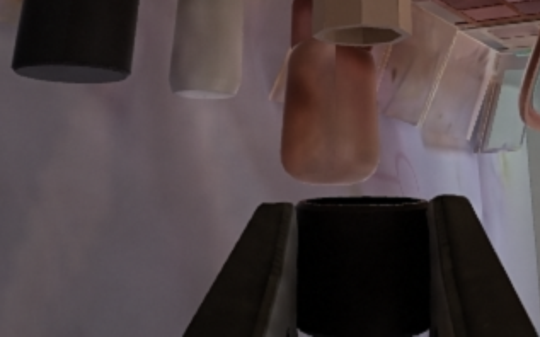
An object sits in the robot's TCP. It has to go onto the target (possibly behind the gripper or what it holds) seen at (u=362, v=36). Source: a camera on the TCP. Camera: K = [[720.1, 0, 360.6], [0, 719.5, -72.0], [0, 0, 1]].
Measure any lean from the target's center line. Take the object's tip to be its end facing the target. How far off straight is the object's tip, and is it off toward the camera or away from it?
5°, toward the camera
